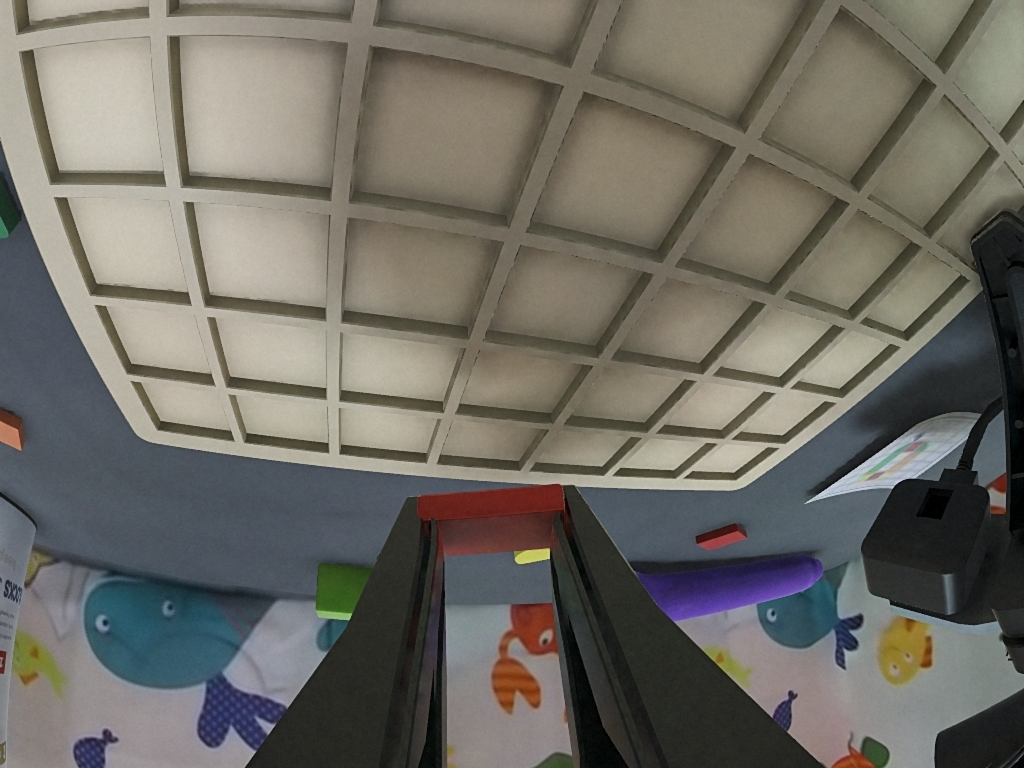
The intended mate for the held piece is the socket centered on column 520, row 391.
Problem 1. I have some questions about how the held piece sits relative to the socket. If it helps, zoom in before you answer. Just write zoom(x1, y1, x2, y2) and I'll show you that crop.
zoom(320, 150, 730, 560)
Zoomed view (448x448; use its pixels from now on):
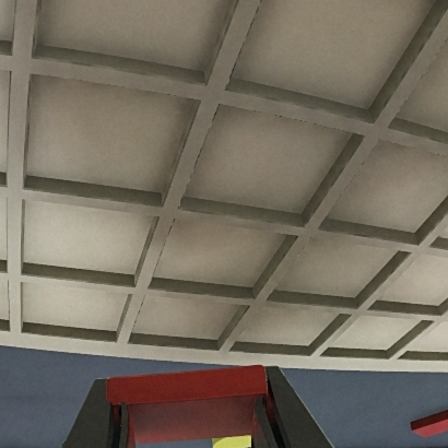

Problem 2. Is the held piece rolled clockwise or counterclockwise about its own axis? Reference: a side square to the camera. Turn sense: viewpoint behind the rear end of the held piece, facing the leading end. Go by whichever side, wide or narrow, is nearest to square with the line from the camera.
Counterclockwise

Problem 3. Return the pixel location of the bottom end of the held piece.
(193, 396)

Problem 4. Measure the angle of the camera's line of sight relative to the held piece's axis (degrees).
71.2

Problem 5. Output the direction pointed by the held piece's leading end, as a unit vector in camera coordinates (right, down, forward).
[-0.06, -0.83, 0.55]

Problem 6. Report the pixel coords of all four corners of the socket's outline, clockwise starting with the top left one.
(174, 219), (297, 236), (253, 299), (147, 288)

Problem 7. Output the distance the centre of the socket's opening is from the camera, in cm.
12.2 cm

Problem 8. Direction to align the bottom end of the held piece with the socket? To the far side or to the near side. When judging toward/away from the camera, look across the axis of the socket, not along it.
Far side

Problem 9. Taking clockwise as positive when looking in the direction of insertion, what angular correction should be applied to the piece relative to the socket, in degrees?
21.9°

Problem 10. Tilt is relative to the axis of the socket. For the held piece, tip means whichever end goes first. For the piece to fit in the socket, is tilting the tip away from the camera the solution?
Yes

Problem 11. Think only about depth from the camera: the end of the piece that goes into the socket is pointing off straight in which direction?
Toward the camera

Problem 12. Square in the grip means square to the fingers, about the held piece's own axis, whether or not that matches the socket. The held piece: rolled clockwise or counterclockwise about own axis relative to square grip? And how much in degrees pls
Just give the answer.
7.2° counterclockwise

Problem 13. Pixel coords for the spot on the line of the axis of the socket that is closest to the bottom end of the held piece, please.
(230, 410)

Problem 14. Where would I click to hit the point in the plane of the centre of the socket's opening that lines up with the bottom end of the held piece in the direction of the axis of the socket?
(185, 241)

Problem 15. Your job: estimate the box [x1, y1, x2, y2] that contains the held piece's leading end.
[104, 362, 264, 420]
